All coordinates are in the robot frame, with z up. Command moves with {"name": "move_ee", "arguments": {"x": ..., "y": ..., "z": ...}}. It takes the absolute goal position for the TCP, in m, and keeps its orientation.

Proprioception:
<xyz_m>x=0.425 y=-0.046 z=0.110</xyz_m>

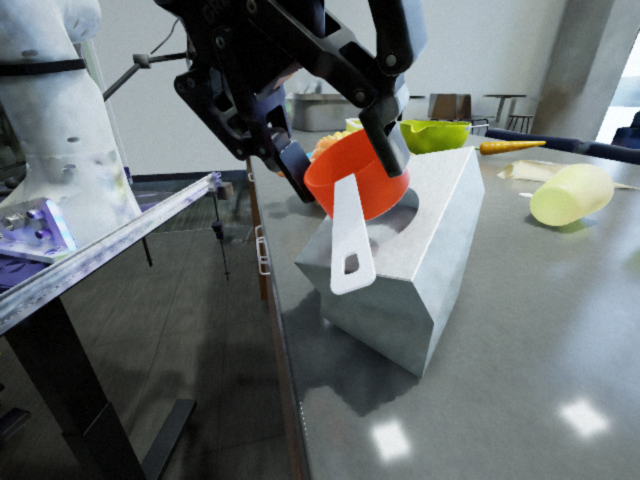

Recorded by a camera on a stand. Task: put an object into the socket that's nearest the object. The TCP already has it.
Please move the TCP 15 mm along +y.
{"name": "move_ee", "arguments": {"x": 0.425, "y": -0.031, "z": 0.110}}
